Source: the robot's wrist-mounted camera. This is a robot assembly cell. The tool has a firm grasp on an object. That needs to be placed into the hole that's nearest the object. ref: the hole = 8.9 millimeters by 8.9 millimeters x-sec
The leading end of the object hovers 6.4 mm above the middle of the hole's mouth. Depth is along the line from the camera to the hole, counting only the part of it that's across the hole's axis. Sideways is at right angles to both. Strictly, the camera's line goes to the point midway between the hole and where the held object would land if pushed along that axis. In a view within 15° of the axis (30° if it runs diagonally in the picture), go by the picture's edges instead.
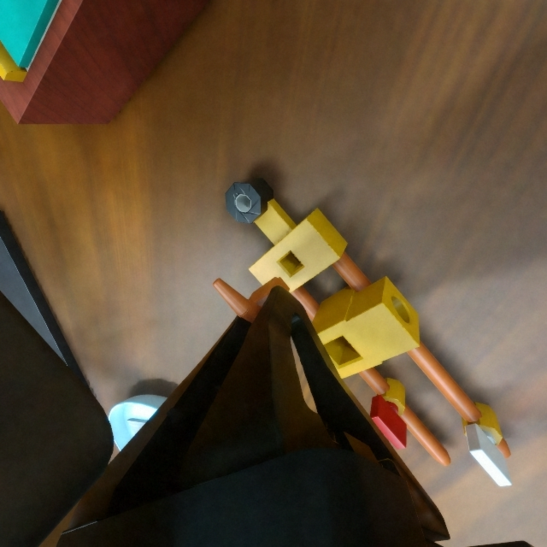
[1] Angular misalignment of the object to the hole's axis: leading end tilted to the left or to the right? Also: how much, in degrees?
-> Can't tell exactly from this view: somewhere between 27.0° left and 1.0° right. I'd look again from closer, or from another side.
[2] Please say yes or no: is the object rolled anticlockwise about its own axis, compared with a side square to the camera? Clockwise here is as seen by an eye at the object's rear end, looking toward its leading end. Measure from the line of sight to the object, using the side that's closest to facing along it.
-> no
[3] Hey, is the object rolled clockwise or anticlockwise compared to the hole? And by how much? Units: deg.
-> 3.8° clockwise
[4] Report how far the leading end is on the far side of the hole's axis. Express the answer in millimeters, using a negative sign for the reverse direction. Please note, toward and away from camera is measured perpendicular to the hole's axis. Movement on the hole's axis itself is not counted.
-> 8.9
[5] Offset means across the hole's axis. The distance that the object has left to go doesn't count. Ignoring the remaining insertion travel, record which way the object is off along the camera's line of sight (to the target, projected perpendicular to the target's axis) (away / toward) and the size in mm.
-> Away, 8.9 mm
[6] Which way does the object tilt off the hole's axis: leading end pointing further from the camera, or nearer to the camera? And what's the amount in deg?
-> Can't tell exactly from this view: probably between 11.0° nearer and 17.0° further. I'd look again from closer, or from another side.
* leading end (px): [280, 284]
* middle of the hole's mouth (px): [290, 264]
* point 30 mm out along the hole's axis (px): [265, 293]
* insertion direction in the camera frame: [0.39, -0.43, 0.82]
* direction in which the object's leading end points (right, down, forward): [0.21, -0.38, 0.90]
